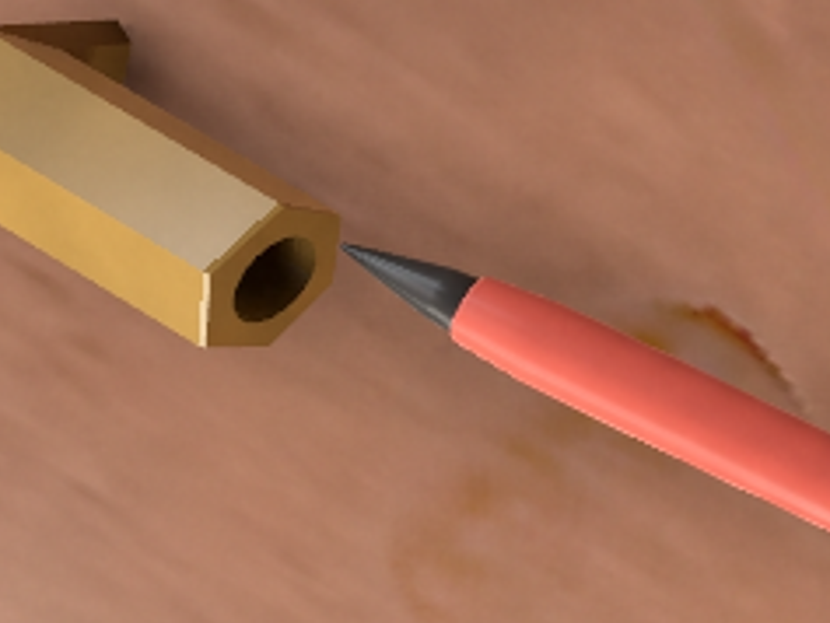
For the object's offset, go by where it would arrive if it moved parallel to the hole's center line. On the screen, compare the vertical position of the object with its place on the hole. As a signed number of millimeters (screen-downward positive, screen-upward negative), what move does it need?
+6 mm

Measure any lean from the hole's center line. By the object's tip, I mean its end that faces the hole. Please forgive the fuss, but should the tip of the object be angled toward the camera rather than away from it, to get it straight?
No

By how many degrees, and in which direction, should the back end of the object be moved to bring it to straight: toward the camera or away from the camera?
10.8°, toward the camera

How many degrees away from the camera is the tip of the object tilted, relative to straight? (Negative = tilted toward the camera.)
-10.8°

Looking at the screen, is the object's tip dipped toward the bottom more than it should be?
Yes
